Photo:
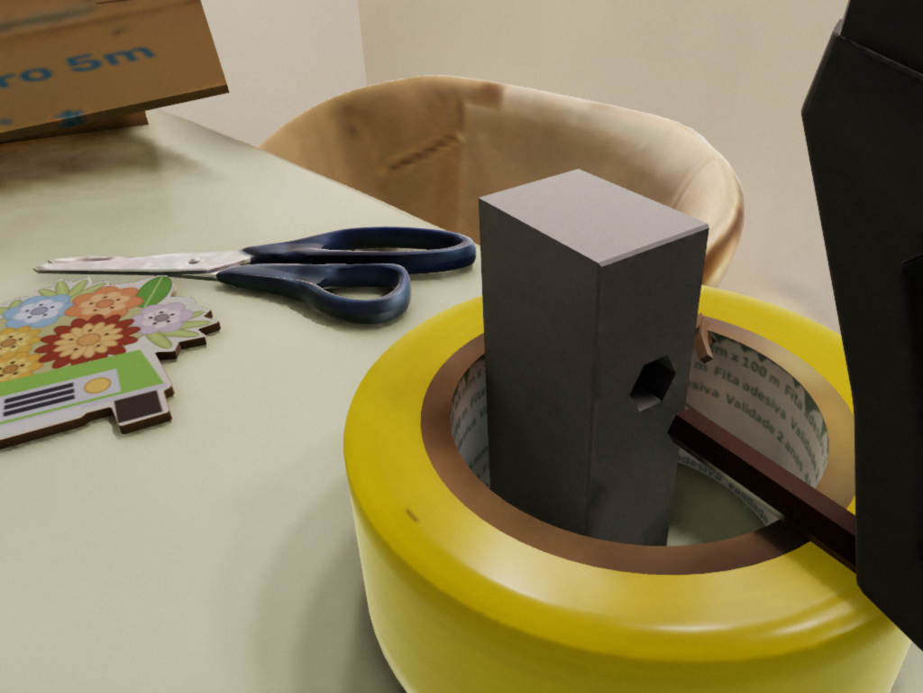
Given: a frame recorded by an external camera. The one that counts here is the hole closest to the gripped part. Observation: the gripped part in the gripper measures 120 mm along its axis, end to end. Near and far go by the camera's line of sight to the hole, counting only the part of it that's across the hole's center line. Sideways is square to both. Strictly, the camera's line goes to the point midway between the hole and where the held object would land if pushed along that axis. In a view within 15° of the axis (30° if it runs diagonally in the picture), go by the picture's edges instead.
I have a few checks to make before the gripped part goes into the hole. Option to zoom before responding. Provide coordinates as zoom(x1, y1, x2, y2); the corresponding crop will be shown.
zoom(550, 290, 840, 580)
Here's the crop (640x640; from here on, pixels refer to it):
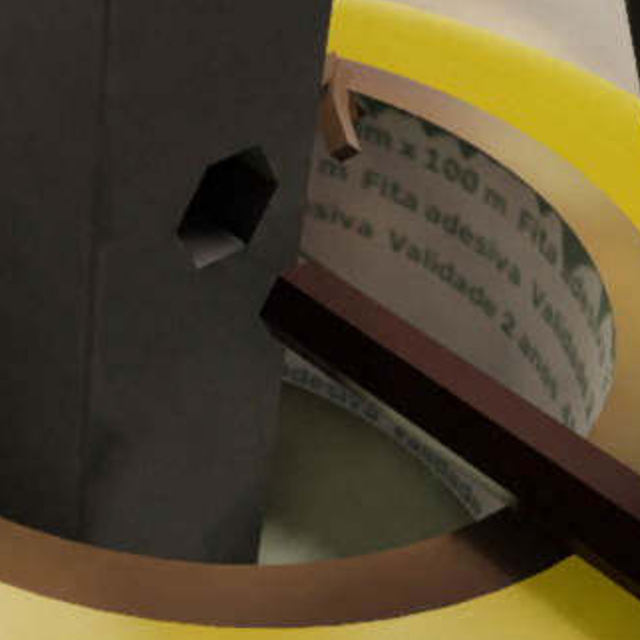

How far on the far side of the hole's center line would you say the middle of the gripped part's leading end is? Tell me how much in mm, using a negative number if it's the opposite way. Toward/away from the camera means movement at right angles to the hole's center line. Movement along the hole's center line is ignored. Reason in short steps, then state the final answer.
Leading end at (290, 297), hole at (228, 207)
Gap along the axis ≈ 7.9 mm
Pushed straight in, it lands at (225, 251)
Its miss has a component of 23.4 px away from the camera
Scale that way ≈ 6.43 px/mm
Offset = 23.4 / 6.43 = 3.6 mm
Answer: 3.6

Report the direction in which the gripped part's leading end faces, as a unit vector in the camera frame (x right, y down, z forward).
[-0.52, -0.43, 0.74]

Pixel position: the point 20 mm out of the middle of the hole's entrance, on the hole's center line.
(408, 327)

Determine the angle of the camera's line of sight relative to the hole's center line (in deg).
56

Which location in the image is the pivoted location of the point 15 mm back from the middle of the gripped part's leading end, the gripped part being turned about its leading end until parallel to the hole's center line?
(430, 394)

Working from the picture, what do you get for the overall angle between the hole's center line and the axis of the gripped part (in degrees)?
1
